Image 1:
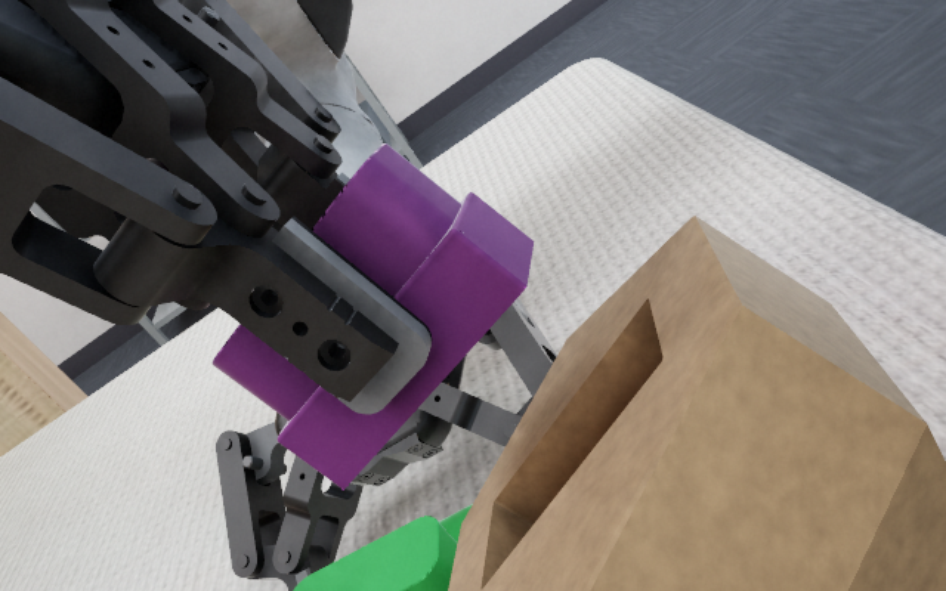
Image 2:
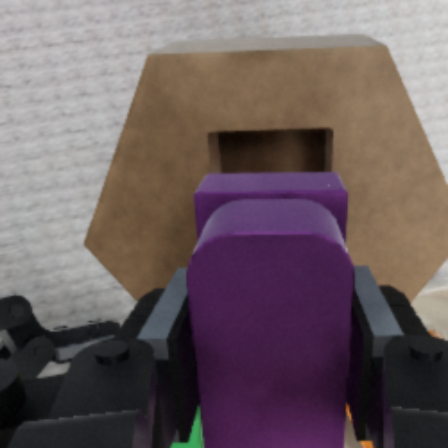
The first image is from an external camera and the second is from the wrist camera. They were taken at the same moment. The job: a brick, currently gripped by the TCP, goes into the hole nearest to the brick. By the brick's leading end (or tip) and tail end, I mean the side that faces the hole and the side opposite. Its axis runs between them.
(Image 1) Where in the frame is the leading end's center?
[440, 363]

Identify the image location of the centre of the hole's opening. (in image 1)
[566, 440]

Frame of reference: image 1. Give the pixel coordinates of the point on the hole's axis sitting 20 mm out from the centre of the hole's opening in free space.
[491, 395]

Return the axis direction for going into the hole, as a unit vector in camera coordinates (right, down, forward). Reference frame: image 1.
[0.85, 0.52, 0.10]

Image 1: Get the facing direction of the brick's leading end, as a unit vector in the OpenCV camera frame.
[0.78, 0.61, 0.14]

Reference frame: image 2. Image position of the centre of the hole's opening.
[274, 239]

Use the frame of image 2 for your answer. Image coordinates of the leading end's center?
[273, 295]

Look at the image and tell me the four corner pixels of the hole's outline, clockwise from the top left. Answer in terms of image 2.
[206, 132], [333, 127], [327, 323], [228, 326]

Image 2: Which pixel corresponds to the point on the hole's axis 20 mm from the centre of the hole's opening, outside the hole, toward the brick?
[273, 270]

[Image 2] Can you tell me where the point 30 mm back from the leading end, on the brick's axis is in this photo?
[272, 359]

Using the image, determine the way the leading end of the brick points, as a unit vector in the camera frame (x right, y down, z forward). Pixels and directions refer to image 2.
[0.00, -0.45, 0.89]

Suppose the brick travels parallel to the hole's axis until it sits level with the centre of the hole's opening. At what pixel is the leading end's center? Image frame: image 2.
[274, 239]

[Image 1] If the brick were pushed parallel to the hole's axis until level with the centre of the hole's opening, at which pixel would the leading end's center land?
[566, 440]

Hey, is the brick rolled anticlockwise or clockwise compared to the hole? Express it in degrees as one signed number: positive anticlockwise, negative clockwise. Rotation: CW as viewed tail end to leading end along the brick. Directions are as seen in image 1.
-1

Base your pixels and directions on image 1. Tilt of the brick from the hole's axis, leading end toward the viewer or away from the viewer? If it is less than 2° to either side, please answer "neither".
Away

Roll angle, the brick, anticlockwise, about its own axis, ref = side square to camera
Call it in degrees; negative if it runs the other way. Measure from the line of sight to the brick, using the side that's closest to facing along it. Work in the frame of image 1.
-25

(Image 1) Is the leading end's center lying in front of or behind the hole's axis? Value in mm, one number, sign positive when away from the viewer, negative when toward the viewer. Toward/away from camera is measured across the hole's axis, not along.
-0.1

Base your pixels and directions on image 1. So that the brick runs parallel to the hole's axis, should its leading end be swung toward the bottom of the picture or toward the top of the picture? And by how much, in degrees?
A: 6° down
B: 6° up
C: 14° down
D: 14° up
B

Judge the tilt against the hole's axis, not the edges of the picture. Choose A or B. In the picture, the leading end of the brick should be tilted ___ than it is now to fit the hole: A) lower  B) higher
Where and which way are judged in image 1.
B
